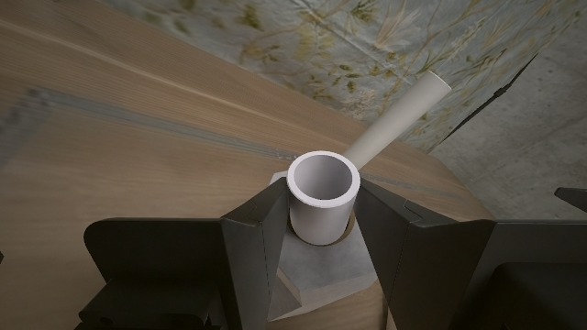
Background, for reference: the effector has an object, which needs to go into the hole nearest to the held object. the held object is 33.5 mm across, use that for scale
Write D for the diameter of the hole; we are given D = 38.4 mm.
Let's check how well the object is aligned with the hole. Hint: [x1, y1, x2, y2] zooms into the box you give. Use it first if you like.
[220, 140, 380, 300]
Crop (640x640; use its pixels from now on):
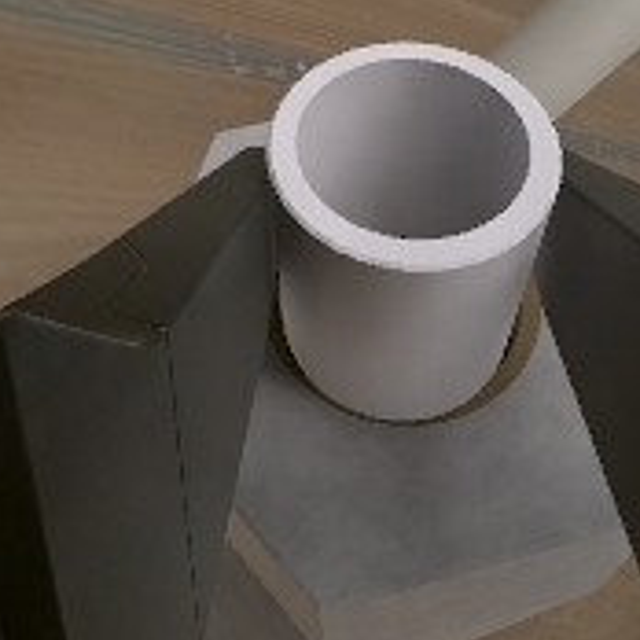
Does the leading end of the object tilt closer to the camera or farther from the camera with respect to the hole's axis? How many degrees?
0°
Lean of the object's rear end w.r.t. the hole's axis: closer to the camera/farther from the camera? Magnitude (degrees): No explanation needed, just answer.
0°
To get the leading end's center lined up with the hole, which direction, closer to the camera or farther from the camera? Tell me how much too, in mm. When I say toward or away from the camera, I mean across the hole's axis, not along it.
farther, 5.7 mm
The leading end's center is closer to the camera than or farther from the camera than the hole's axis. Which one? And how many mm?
closer, 5.7 mm
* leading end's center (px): [393, 310]
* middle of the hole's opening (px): [399, 286]
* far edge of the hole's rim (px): [405, 188]
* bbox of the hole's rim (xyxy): [278, 188, 523, 406]
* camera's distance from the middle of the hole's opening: 13.3 cm
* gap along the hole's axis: 2.6 mm
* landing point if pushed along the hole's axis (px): [393, 319]
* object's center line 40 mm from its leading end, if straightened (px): [404, 144]
